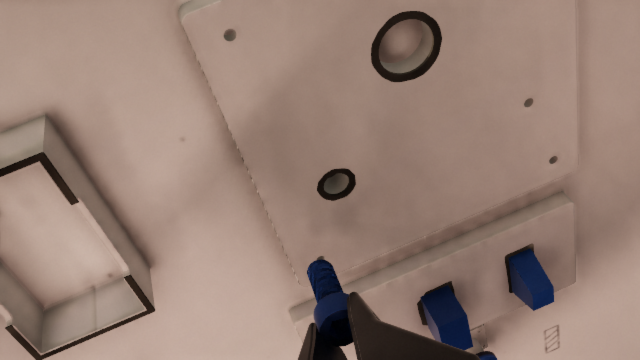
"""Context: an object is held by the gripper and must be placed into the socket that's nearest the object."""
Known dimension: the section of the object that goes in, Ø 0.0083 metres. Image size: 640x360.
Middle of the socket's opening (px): (336, 184)
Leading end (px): (320, 270)
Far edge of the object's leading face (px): (325, 279)
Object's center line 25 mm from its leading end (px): (340, 320)
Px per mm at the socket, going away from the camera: 2.4
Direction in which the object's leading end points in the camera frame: [-0.22, -0.44, 0.87]
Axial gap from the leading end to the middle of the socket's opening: 19.2 mm
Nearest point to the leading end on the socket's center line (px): (356, 221)
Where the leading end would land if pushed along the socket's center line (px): (303, 231)
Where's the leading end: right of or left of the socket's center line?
Left
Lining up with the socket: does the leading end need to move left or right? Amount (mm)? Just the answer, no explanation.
Right, 16.5 mm
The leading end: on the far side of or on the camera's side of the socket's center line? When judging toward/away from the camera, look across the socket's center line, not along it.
Far side
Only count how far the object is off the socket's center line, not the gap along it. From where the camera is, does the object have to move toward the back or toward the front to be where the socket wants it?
front
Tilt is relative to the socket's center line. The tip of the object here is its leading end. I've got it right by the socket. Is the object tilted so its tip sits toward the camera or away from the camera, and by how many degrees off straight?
Tip away from the camera, 10.1°
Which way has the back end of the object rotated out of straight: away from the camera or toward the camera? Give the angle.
Toward the camera, 10.1°
